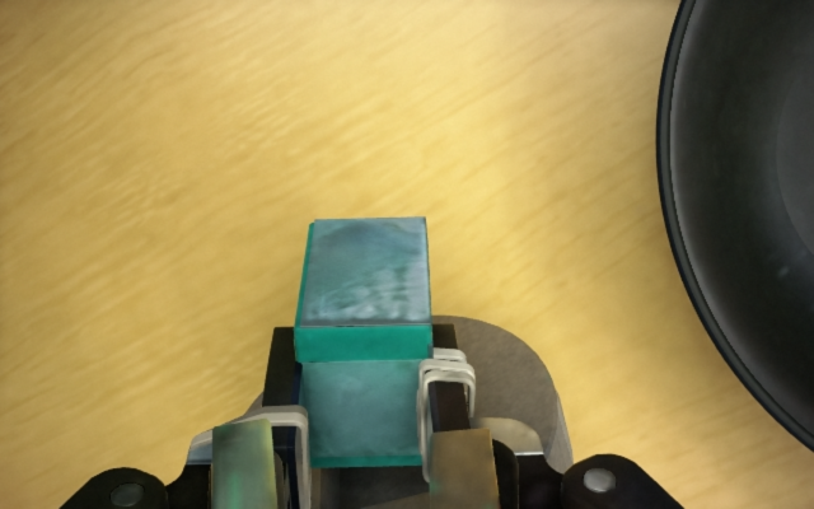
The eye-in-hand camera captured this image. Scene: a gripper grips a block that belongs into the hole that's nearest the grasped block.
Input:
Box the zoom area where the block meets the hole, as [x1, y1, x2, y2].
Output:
[260, 189, 580, 509]
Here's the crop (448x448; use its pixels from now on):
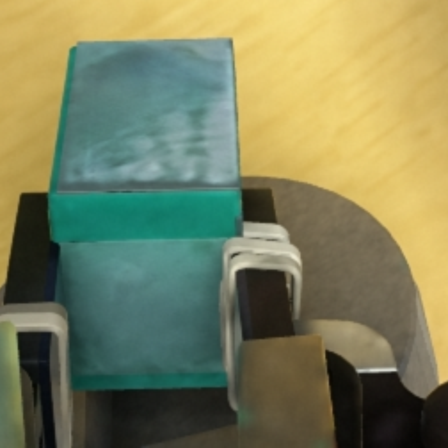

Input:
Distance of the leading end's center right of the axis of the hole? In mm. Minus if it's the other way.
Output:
0.2

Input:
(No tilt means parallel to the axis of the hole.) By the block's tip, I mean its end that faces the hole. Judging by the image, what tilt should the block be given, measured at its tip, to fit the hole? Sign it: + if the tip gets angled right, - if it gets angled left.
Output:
15°

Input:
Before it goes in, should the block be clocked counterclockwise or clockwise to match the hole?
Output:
counterclockwise

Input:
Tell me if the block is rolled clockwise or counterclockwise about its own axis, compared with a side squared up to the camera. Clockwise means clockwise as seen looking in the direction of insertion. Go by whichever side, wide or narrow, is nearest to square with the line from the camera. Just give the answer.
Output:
clockwise

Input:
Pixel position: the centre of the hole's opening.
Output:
(172, 336)

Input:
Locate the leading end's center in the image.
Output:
(159, 302)

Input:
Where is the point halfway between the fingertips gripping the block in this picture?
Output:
(151, 243)

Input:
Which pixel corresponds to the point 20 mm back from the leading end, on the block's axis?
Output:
(153, 203)

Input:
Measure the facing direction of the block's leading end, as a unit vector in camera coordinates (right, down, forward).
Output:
[0.03, 0.84, 0.54]

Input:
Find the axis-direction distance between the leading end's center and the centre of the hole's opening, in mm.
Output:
7.7

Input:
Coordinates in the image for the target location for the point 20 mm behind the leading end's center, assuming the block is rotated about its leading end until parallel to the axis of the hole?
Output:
(119, 211)

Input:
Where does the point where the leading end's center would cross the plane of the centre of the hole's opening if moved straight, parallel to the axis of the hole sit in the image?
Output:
(173, 336)

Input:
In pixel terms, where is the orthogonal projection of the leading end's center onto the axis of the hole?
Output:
(158, 303)
